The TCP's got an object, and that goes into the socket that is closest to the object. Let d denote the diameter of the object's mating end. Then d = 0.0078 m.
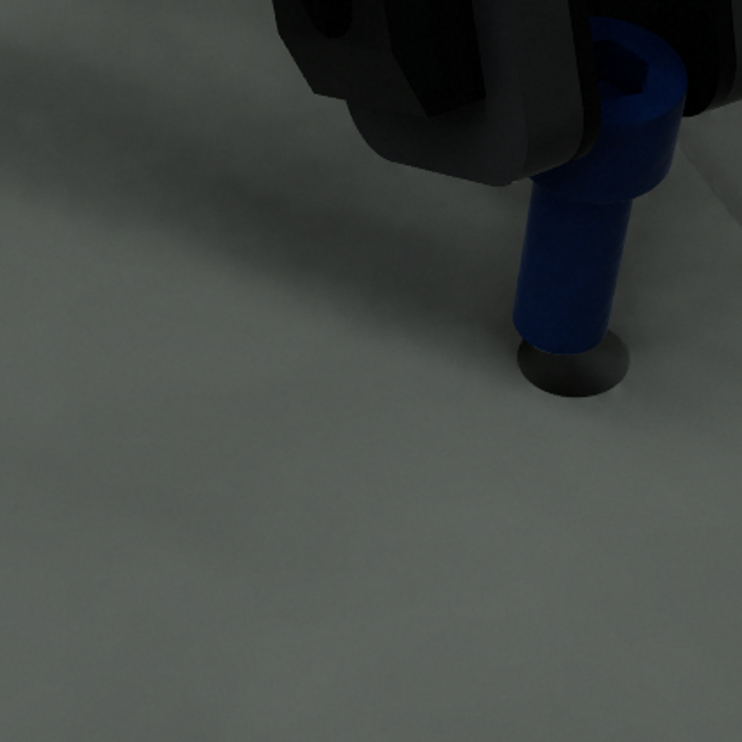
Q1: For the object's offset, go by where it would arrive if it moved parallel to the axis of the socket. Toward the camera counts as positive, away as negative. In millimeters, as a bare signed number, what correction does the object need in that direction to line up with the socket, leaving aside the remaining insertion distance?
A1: 0.9

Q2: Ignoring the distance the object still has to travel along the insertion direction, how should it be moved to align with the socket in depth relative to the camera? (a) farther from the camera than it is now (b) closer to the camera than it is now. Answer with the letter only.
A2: b

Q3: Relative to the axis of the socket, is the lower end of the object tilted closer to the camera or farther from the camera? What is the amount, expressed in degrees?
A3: 4° farther

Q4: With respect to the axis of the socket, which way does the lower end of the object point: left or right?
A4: left

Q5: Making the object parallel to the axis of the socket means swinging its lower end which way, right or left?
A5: right

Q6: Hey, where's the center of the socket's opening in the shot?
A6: x=573, y=356

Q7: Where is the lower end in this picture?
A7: x=559, y=323

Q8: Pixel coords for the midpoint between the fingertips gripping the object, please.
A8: x=557, y=24

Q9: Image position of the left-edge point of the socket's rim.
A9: x=519, y=353

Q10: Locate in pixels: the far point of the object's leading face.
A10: x=561, y=288

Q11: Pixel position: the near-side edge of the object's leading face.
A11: x=557, y=358

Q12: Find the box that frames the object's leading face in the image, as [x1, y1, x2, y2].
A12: [511, 288, 607, 358]

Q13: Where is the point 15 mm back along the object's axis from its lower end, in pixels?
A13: x=583, y=186

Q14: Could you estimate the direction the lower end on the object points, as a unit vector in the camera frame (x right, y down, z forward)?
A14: [-0.12, 0.71, 0.69]

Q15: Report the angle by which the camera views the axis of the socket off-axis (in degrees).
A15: 47

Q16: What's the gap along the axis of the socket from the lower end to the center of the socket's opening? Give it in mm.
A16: 2.8 mm

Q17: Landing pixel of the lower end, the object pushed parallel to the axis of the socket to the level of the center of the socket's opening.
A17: x=558, y=348
